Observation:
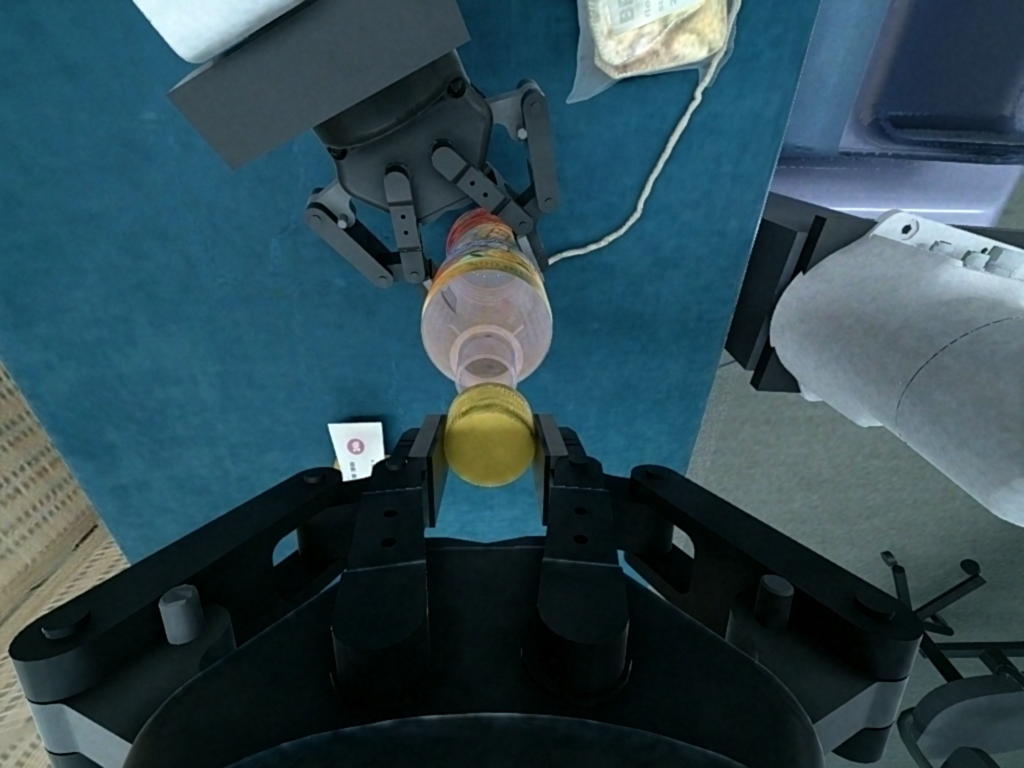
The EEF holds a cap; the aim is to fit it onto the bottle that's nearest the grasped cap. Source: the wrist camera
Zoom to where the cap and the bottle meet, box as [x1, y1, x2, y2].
[410, 310, 620, 520]
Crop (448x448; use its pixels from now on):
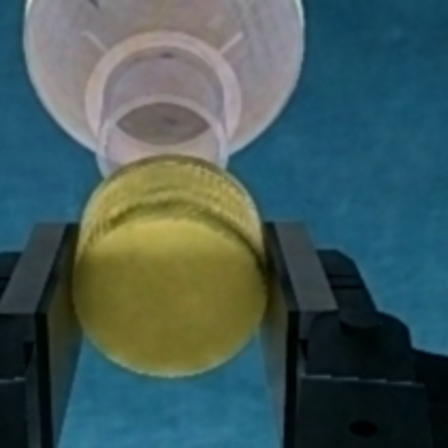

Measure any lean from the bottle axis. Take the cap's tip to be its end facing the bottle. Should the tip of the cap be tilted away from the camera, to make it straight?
No

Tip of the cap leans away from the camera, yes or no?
Yes

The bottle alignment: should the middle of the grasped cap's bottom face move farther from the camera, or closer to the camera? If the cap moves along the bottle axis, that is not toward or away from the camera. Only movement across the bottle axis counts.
Closer

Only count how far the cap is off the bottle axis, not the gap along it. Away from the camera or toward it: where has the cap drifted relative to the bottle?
Away from it

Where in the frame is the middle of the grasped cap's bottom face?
(170, 237)

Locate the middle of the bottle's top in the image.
(162, 153)

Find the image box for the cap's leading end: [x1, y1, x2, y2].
[80, 154, 259, 315]

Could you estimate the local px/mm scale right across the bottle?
5.2

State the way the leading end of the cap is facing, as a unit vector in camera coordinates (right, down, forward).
[-0.04, -0.37, 0.93]

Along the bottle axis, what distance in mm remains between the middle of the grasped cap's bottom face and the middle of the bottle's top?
24.8 mm

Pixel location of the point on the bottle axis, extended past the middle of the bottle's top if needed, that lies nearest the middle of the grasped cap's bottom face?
(159, 228)

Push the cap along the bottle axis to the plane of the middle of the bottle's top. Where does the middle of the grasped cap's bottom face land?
(172, 162)
